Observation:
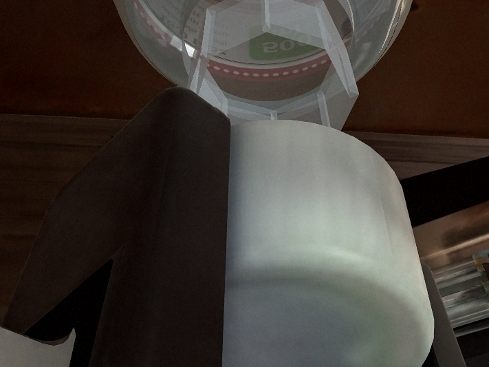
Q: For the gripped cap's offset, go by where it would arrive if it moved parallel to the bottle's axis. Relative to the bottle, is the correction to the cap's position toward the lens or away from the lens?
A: Toward the lens

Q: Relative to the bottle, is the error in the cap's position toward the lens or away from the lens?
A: Away from the lens

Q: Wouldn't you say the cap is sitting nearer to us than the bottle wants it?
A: No
